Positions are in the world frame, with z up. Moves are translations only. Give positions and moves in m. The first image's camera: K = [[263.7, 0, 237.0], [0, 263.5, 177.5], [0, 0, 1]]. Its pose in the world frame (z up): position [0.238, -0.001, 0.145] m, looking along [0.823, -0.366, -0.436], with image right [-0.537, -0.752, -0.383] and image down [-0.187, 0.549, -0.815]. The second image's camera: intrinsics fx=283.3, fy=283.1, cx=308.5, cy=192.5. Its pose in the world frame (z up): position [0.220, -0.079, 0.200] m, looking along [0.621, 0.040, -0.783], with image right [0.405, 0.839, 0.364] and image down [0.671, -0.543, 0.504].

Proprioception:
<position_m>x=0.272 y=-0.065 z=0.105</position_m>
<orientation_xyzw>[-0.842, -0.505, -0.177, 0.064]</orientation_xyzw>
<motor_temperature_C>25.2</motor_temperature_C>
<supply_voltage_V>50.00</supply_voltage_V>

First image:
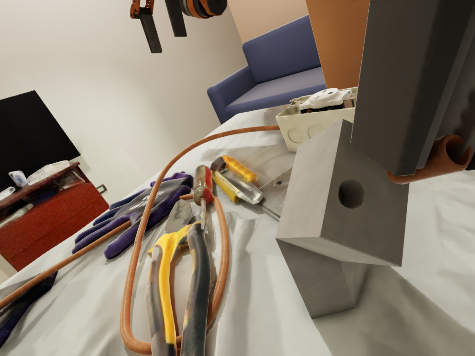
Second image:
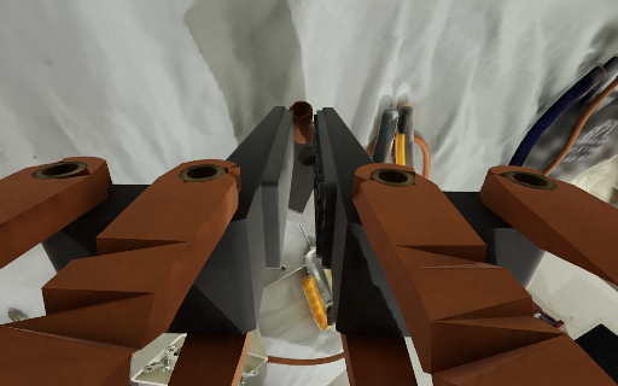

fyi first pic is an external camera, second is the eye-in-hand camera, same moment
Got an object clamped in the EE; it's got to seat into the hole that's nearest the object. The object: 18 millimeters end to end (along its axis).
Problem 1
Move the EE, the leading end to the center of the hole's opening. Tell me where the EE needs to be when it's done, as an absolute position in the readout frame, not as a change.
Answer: x=0.290 y=-0.065 z=0.091
